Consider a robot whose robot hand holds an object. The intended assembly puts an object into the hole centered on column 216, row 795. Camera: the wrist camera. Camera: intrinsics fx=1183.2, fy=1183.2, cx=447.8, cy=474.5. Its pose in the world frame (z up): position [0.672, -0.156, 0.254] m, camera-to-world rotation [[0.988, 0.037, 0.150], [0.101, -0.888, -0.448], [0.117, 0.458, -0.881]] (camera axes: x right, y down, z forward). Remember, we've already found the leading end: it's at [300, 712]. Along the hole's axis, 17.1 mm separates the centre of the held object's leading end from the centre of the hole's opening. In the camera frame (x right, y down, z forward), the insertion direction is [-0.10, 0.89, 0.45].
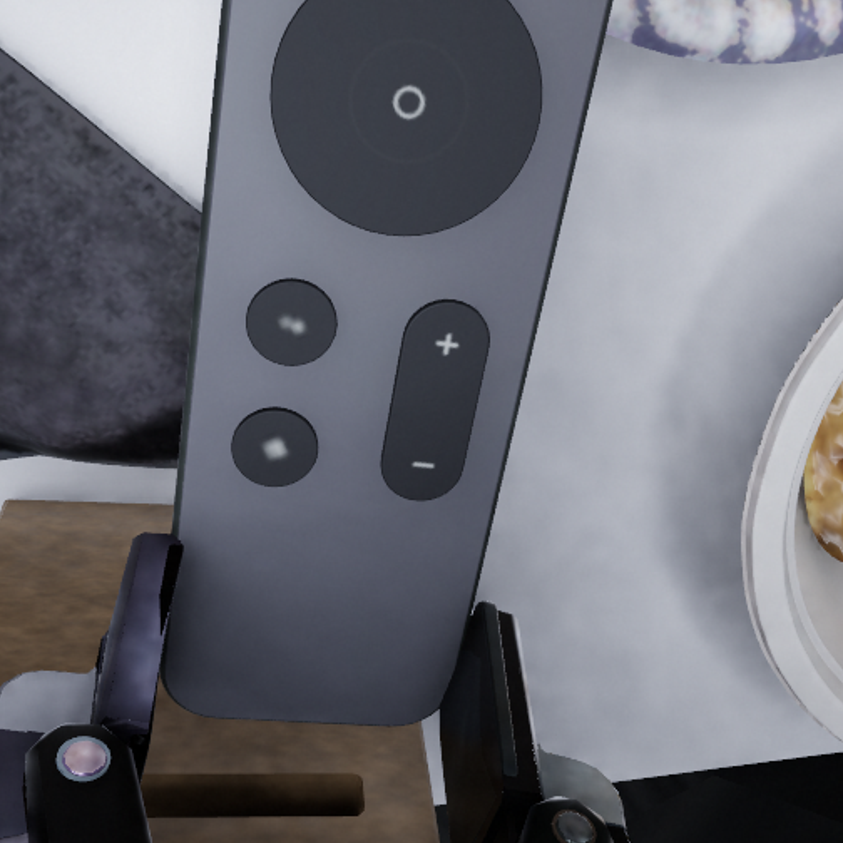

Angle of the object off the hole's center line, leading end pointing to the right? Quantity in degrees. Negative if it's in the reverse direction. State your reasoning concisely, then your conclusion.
Leading end at [300, 712]
50 mm back along its center line: [345, 436]
If it were straight, that would be at [316, 433]
The difference has a component of 29.3 px to the right
At about 6.99 px/mm, that's 29.3 / 6.99 = 4.2 mm
Its rear end leans asin(4.2 / 50) = 5° that way, so its leading end points to the left
Final answer: -5
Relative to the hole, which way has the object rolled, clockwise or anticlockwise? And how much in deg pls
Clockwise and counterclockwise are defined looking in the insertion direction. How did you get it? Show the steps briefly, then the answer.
Across its leading end, its midline runs from [183, 705] to [412, 718]
Matched to the hole, that would run from [183, 703] to [413, 720]
So it's rolled about 1° anticlockwise
Final answer: anticlockwise, 1°
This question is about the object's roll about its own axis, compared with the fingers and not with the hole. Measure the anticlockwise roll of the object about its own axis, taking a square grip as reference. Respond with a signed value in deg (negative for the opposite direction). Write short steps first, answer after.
Across its leading end, its midline runs from [183, 705] to [412, 718]
Square in the fingers, that would run from [183, 703] to [413, 720]
So it's rolled about 2° anticlockwise
Final answer: 2
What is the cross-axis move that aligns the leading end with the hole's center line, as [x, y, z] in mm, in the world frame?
[-13.1, 0.0, 0.4]
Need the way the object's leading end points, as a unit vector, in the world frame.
[-0.08, -1.00, 0.00]
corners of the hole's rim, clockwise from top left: [69, 773], [362, 773], [365, 816], [58, 818]
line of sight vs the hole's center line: 48°
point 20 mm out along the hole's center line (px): [218, 698]
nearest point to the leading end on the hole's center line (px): [218, 713]
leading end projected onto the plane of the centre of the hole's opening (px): [296, 792]
